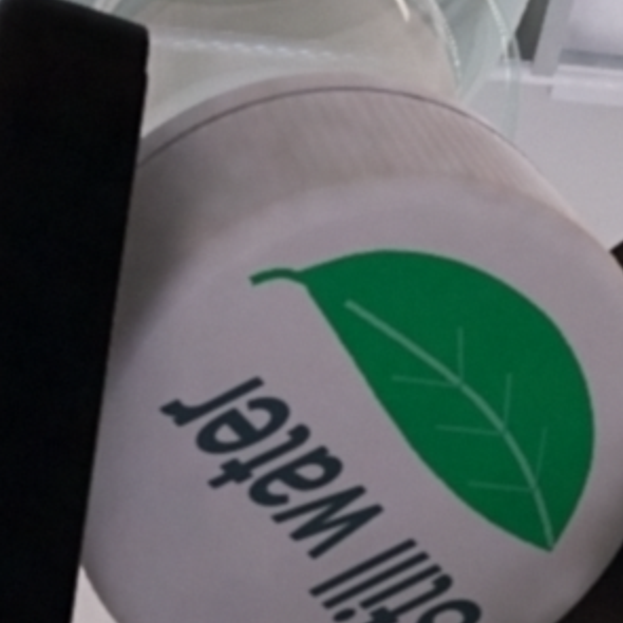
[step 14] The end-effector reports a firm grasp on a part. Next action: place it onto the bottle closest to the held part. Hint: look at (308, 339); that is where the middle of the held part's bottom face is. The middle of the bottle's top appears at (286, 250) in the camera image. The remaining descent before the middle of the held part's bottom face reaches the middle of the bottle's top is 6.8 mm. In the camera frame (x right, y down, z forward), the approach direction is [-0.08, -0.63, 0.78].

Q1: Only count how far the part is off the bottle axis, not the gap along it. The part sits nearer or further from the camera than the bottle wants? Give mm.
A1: Further, 2 mm.

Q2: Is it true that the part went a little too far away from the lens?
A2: Yes

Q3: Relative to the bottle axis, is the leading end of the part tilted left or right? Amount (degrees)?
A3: 10° left

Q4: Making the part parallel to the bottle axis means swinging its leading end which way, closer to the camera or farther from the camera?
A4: closer

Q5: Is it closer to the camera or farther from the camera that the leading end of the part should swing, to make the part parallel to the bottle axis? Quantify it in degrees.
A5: 11° closer

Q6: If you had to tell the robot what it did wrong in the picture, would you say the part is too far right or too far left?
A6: I'd say it's too far right.
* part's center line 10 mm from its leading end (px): (353, 421)
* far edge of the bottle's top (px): (306, 406)
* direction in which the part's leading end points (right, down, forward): [-0.23, -0.44, 0.87]
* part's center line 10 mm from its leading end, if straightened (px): (323, 455)
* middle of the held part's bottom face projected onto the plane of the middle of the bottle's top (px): (299, 271)
